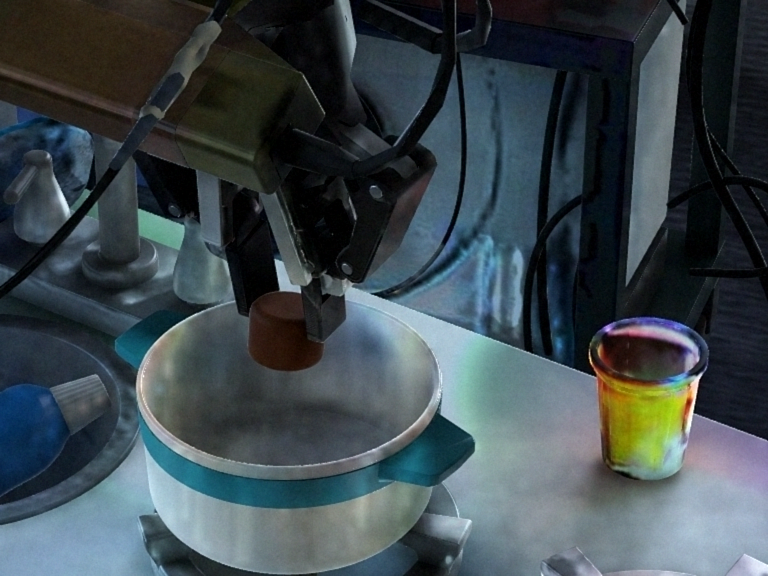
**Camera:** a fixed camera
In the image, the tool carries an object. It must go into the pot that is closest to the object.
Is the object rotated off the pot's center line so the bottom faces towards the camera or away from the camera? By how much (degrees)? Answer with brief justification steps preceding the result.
Bottom at (285, 357)
20 mm back along its center line: (288, 312)
If it were straight, that would be at (284, 315)
The difference has a component of 3.4 px away from the camera
At about 1.39 px/mm, that's 3.4 / 1.39 = 2.4 mm
Its top leans asin(2.4 / 20) = 7° that way, so its bottom points towards the camera
Answer: Towards, 7 deg

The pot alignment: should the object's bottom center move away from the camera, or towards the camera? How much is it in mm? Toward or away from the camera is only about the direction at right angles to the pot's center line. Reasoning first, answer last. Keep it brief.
Bottom at (285, 357), pot at (289, 376)
Gap along the axis ≈ 9.8 mm
Pushed straight in, it lands at (285, 377)
Its miss has a component of 0.5 px towards the camera
Scale that way ≈ 1.42 px/mm
Offset = 0.5 / 1.42 = 0.4 mm
Answer: Away, 0.4 mm

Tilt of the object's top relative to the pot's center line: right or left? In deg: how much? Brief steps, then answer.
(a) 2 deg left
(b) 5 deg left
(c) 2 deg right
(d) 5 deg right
Bottom at (285, 357)
20 mm back along its center line: (288, 312)
If it were straight, that would be at (284, 315)
The difference has a component of 4.3 px right
At about 2.51 px/mm, that's 4.3 / 2.51 = 1.7 mm
Its top leans asin(1.7 / 20) = 5° that way, so its bottom points left
Answer: d

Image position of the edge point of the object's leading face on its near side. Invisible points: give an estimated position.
(285, 374)

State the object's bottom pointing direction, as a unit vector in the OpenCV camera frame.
[-0.08, 0.90, 0.43]

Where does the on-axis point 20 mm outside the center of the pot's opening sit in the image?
(288, 335)

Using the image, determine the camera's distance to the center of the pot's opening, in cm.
95.4 cm

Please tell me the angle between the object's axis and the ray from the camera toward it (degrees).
62 deg
